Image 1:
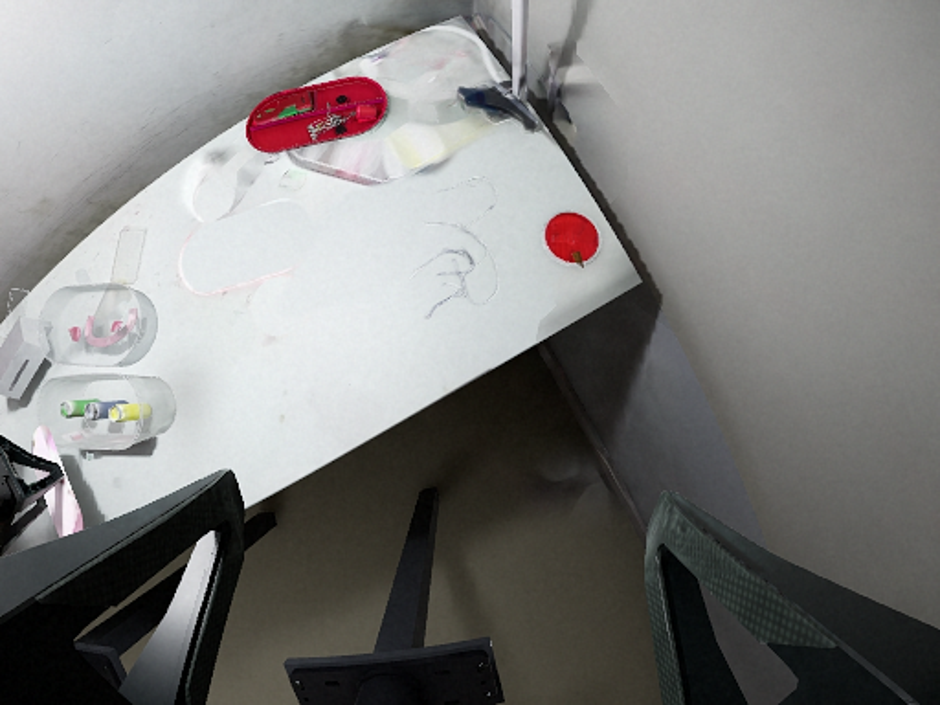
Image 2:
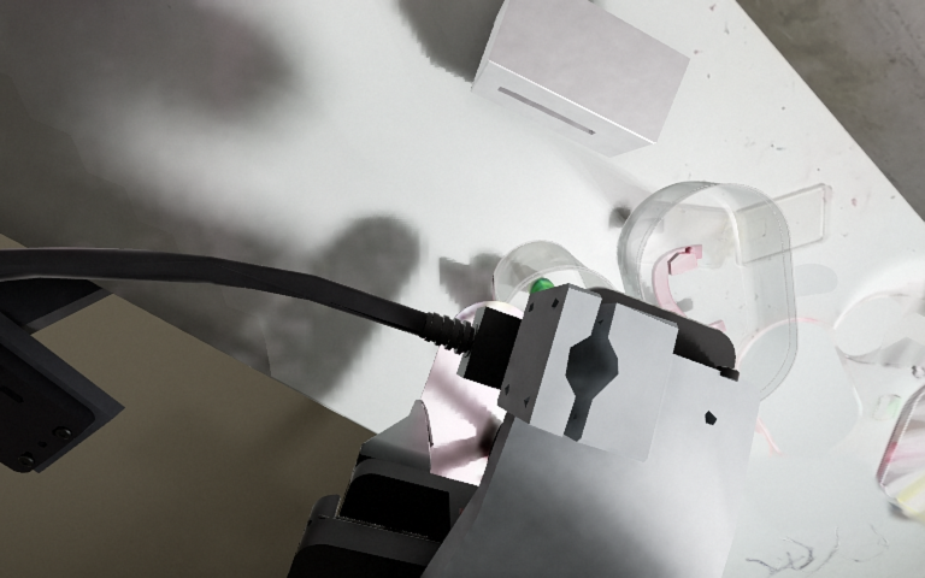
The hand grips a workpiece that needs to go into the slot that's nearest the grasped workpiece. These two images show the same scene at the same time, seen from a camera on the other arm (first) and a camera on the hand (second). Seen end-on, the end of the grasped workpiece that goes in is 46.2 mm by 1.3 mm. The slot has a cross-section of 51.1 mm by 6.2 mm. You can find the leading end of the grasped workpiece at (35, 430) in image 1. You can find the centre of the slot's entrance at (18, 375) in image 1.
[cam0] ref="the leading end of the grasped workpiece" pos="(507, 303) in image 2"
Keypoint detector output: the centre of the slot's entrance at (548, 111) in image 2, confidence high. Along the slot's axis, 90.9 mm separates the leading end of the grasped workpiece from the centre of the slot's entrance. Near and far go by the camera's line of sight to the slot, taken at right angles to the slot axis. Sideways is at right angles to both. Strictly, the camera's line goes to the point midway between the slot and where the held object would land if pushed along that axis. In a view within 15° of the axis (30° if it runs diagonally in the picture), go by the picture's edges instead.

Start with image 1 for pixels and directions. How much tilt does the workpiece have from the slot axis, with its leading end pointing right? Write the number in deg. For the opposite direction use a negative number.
0

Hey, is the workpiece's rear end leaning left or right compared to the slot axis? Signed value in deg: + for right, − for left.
0

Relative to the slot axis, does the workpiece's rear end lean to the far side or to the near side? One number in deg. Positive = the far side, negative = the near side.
-1

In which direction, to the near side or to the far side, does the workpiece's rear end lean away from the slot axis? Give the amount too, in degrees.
1° to the near side

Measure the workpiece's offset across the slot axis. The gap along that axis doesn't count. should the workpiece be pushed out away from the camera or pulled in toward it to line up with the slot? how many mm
pushed out away from the camera, 15 mm

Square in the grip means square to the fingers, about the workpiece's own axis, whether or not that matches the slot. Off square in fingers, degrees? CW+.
+2°
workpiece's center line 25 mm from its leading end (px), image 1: (42, 450)
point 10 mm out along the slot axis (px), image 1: (20, 381)
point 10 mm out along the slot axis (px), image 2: (540, 131)
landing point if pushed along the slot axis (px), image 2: (579, 119)
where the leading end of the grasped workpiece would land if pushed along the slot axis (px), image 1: (18, 365)
